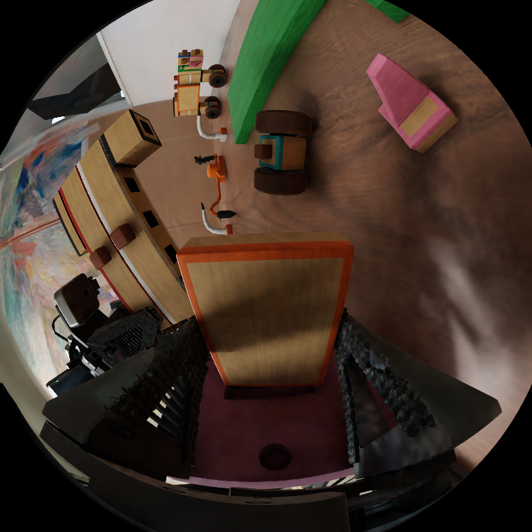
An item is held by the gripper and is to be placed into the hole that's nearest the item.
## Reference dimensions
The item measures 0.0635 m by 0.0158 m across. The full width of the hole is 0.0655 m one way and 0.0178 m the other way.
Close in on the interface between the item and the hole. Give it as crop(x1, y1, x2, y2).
crop(160, 190, 390, 420)
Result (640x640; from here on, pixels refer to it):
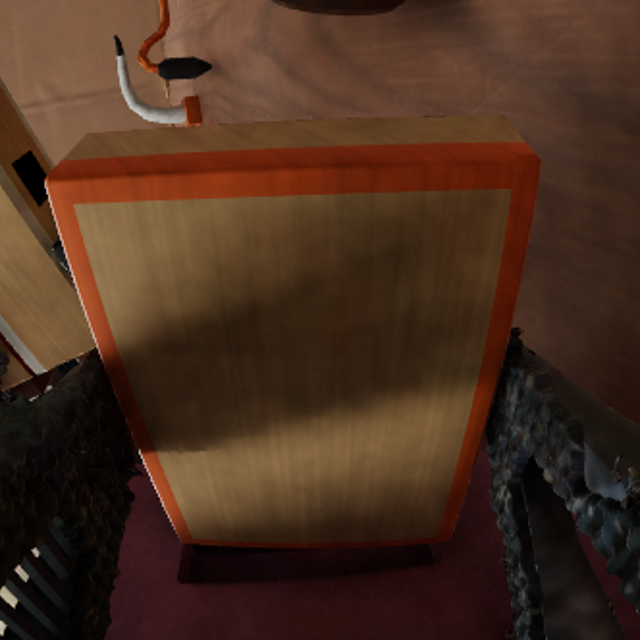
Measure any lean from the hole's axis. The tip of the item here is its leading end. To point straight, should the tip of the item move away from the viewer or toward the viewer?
toward
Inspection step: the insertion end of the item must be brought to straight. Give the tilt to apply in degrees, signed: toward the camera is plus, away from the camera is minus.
13°
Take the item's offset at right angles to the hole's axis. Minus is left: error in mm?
3 mm
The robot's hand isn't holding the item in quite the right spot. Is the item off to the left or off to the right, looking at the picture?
It's off to the right.
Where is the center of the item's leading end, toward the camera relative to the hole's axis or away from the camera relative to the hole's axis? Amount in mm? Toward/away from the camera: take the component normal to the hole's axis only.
0 mm
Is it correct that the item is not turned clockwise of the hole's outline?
No
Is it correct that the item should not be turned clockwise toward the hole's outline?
Yes
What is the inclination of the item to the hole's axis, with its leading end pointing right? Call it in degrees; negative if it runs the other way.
-1
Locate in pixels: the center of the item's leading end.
(314, 521)
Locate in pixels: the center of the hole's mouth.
(308, 552)
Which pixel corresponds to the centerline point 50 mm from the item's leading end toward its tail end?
(304, 385)
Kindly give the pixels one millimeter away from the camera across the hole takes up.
2.9
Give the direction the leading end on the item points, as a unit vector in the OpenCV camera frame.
[0.06, 0.87, 0.49]
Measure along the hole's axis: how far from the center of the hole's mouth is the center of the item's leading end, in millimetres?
12 mm
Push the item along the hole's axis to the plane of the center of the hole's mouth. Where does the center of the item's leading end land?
(318, 551)
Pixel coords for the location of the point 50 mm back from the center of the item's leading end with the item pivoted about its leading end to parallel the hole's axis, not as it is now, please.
(296, 348)
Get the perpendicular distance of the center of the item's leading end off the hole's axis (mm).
3 mm
